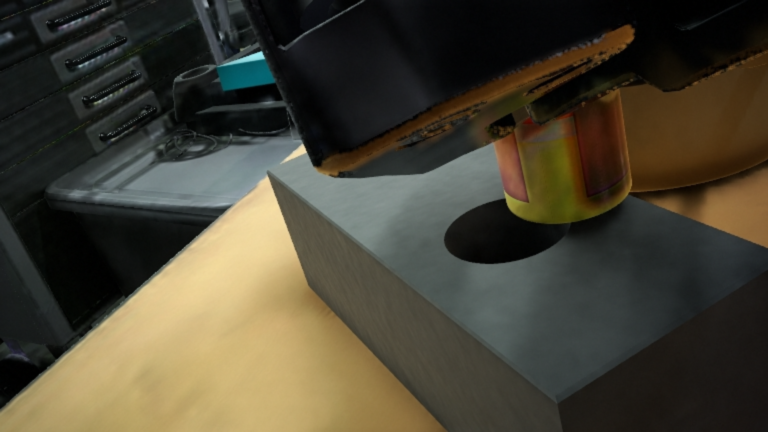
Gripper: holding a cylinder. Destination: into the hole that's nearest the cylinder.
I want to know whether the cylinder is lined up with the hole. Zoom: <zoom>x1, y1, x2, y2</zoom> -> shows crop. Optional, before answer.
<zoom>360, 20, 740, 400</zoom>
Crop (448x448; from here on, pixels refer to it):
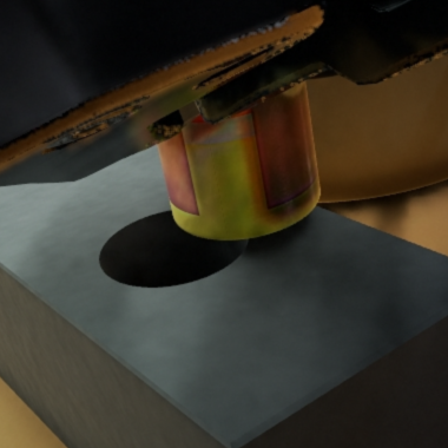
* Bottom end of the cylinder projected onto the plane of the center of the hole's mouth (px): (247, 216)
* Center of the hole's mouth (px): (172, 245)
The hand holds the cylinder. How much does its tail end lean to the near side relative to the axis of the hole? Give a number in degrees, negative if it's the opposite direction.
-1
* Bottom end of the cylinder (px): (245, 205)
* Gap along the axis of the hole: 2.5 mm
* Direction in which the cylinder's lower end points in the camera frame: [0.27, 0.86, 0.44]
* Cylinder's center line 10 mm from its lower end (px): (236, 156)
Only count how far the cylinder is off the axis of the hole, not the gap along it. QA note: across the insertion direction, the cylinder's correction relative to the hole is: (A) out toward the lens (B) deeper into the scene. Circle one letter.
A
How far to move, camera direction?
5.6 mm toward the camera.
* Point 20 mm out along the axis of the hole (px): (151, 147)
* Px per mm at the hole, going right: 5.5
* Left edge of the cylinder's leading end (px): (173, 219)
